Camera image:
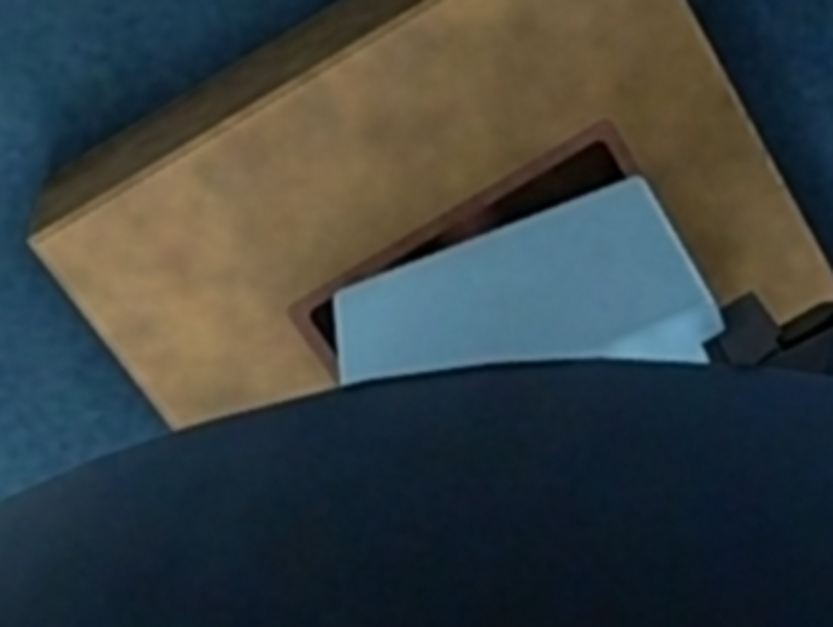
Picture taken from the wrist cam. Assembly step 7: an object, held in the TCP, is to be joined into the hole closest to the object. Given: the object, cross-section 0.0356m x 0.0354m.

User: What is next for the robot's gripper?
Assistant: Twist the object 10° anticlockwise, as seen from its rear end. Then push it straight in.
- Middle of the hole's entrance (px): (537, 355)
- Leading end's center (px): (541, 369)
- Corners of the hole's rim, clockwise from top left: (305, 313), (602, 136), (753, 395), (477, 556)
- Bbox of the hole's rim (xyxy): [305, 136, 753, 556]
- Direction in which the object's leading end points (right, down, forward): [-0.16, -0.39, 0.91]
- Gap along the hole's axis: 3.8 mm
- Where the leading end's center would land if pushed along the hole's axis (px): (536, 355)
